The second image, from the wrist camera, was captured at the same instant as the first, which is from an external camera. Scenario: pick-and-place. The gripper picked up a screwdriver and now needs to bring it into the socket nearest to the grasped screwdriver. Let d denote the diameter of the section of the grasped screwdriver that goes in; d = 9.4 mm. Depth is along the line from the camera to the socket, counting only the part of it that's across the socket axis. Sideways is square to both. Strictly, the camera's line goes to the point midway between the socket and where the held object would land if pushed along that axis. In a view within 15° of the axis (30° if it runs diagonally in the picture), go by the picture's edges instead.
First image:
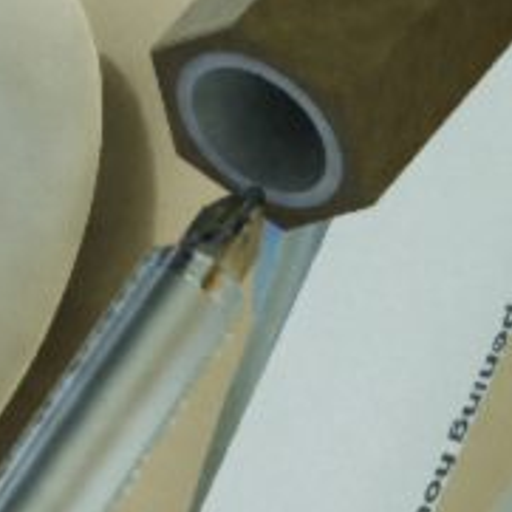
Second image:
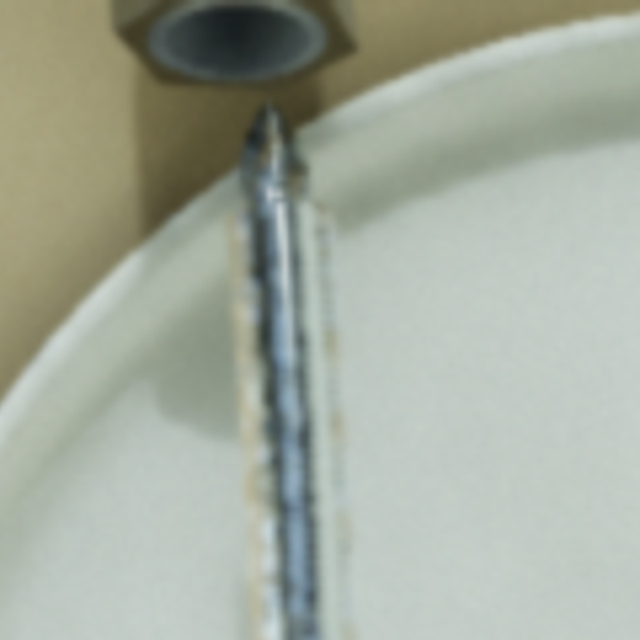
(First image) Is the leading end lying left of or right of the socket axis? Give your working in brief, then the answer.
Leading end at [259, 188], socket at [258, 130]
Gap along the axis ≈ 5.6 mm
Pushed straight in, it lands at [297, 145]
Its miss has a component of 38.8 px right
Scale that way ≈ 12.4 px/mm
Offset = 38.8 / 12.4 = 3.1 mm
=> Right
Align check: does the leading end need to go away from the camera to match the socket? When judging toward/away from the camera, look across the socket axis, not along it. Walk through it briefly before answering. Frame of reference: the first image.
The first image: leading end at [259, 188], socket at [258, 130]
The second image: leading end at [268, 104], socket at [237, 39]
Let g be the gap along the axis, d the offset away from the first image's camera, and s the offset to the right in the first image
s ≈ 3.1 mm
In the first image it looks 3.4 mm out along the axis: 0.81 g + 0.58 d = 3.4
In the second image it looks 2.3 mm across the axis (right is positive): -0.99 d + 0.12 s = 2.3
Solving: g = 5.6 mm, d = -1.9 mm
=> Yes
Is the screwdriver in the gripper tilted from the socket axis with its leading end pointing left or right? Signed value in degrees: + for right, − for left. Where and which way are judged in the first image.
-6
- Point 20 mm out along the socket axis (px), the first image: [123, 285]
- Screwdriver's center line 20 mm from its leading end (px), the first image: [142, 362]
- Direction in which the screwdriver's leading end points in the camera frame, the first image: [0.47, -0.69, 0.55]
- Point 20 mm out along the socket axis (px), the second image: [252, 229]
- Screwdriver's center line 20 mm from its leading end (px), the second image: [285, 305]
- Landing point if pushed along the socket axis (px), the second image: [264, 54]
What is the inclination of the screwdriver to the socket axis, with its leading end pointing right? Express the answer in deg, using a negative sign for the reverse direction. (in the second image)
0
